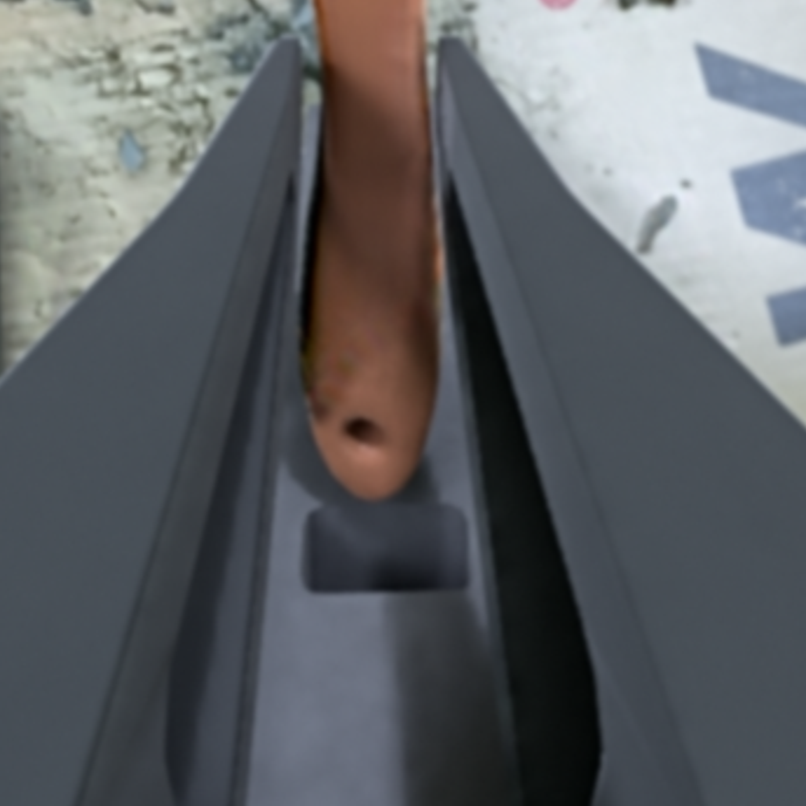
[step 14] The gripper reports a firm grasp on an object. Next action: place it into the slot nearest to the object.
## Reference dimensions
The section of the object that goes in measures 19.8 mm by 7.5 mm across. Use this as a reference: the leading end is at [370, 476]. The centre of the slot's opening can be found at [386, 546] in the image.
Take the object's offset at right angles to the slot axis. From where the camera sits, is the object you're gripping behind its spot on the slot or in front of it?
Behind
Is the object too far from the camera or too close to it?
Too far from the camera, by 5.2 mm.
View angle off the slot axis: 42°
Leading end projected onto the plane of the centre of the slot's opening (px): [371, 506]
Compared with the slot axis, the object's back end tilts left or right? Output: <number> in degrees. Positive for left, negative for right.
-1
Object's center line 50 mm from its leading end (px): [367, 170]
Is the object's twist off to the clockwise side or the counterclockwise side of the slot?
clockwise
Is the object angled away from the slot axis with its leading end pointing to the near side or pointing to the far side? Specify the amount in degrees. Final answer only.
Far side, 10°
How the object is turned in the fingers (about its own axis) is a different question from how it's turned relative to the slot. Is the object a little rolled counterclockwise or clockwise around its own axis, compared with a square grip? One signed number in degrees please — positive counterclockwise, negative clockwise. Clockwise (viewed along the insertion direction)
-12
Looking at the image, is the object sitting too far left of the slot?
Yes
